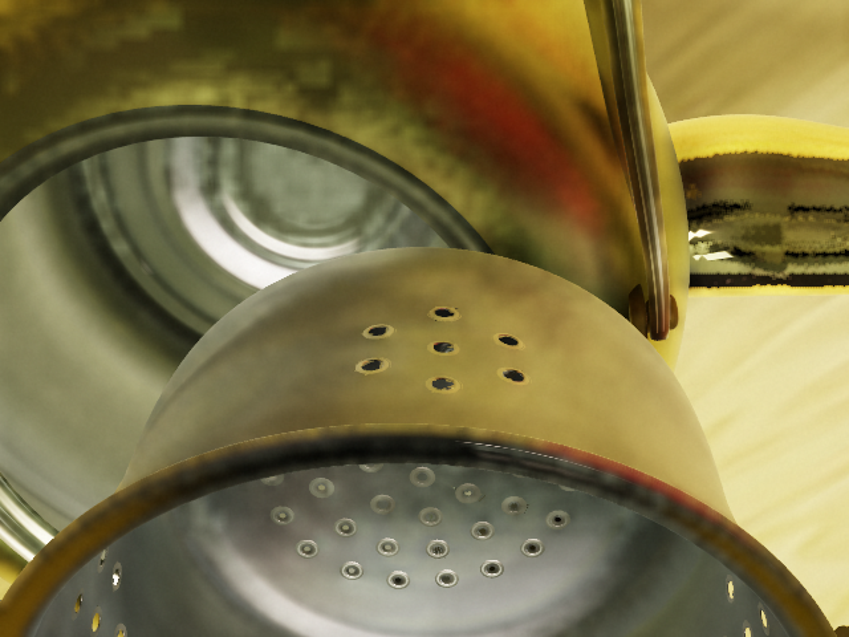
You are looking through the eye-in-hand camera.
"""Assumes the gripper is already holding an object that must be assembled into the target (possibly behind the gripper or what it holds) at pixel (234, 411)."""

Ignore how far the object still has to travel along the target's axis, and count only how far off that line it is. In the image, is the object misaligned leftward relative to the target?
No
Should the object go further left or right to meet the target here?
left
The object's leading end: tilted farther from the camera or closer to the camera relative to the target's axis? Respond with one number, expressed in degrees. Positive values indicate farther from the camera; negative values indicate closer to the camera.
0
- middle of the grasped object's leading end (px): (425, 473)
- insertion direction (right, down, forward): [0.01, -0.49, 0.87]
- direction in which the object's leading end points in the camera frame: [0.02, -0.49, 0.87]
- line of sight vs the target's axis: 36°
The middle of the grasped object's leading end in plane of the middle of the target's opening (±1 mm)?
no
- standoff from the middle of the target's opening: 7.5 mm
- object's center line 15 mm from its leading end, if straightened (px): (424, 560)
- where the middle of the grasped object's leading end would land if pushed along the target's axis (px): (426, 437)
